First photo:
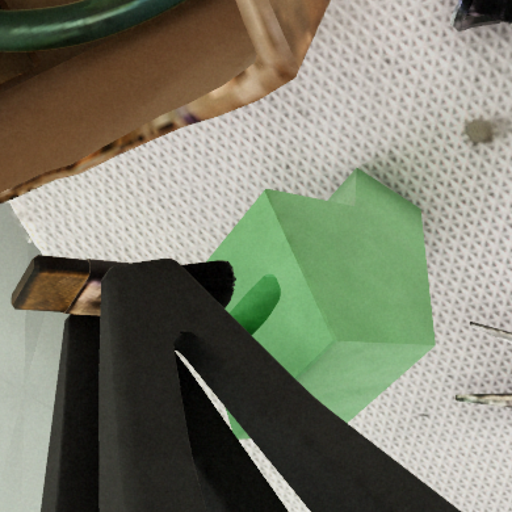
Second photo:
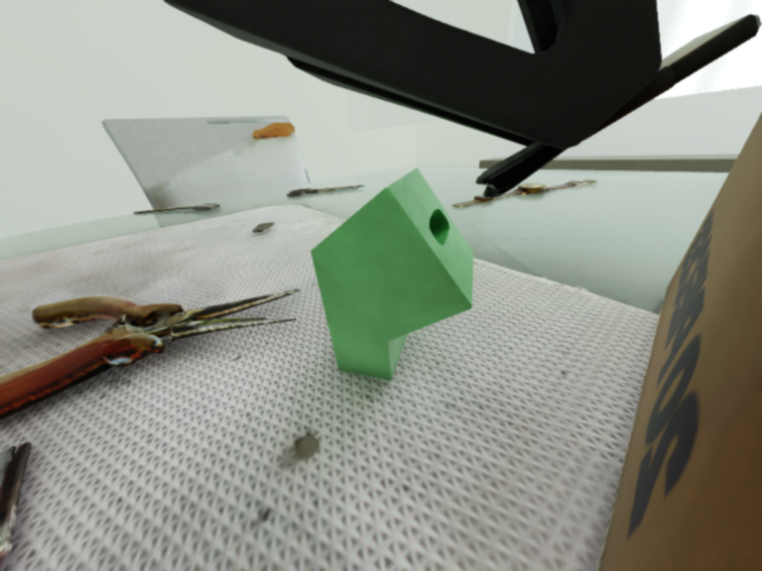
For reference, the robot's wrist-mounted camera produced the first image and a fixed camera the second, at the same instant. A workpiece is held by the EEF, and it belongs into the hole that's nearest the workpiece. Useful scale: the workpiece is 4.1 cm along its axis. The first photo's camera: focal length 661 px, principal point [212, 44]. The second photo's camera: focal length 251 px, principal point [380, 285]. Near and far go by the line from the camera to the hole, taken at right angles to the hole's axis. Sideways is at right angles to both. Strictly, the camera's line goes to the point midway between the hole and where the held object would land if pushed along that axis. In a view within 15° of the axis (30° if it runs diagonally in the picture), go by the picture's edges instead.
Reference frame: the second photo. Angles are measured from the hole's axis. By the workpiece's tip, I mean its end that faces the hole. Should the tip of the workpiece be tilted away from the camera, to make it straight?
Yes
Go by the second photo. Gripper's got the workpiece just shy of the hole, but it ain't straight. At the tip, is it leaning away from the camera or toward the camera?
Toward
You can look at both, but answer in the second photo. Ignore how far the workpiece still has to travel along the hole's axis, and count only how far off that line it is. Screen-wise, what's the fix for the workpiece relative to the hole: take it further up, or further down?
Take it further down on the screen.
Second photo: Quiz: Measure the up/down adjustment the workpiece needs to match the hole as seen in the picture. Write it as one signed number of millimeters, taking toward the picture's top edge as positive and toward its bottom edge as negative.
-2.2 mm
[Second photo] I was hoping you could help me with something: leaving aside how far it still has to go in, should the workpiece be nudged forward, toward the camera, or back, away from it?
back
